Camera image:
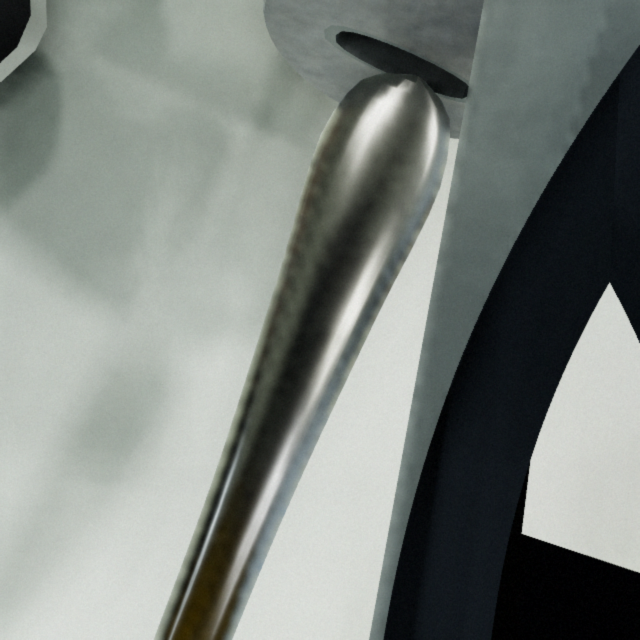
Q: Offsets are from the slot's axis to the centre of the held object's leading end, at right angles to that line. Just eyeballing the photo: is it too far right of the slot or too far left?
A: It's too far right.

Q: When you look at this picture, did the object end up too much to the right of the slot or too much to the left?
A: right

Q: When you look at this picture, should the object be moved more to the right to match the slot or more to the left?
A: left

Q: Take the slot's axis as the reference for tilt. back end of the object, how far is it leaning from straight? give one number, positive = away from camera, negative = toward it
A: +4°

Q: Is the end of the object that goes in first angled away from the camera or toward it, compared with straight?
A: toward
